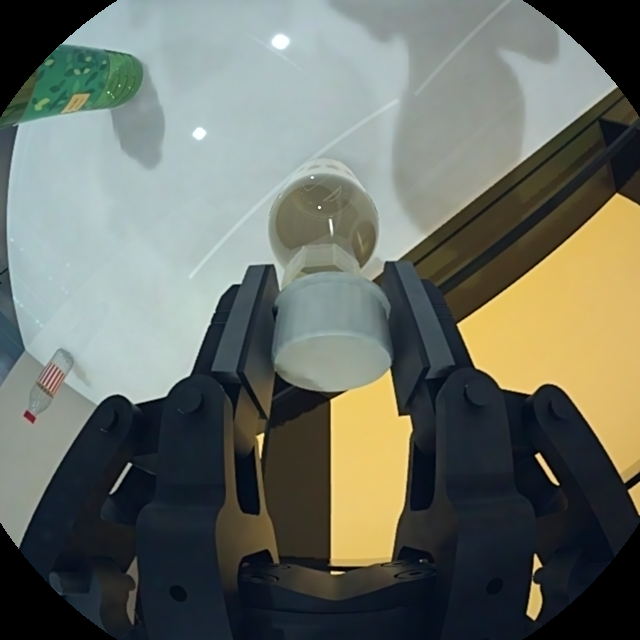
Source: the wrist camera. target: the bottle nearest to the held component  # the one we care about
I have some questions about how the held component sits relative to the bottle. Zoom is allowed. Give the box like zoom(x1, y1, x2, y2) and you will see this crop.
zoom(230, 210, 410, 390)
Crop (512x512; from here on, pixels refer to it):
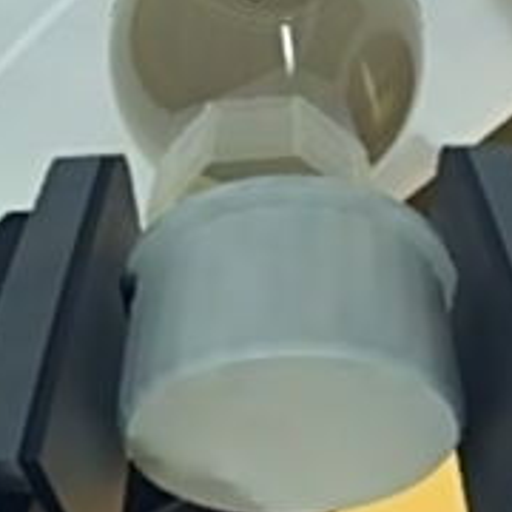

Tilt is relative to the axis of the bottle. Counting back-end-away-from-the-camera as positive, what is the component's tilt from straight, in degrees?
11 degrees

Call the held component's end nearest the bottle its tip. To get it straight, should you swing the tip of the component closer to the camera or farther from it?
farther
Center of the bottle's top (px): [263, 248]
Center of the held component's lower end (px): [288, 304]
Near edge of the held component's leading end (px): [290, 174]
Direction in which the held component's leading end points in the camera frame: [0.00, -0.78, 0.63]
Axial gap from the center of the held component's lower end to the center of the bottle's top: 9.9 mm
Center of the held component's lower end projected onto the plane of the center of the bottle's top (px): [286, 246]
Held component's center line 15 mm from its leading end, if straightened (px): [291, 419]
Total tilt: 11°
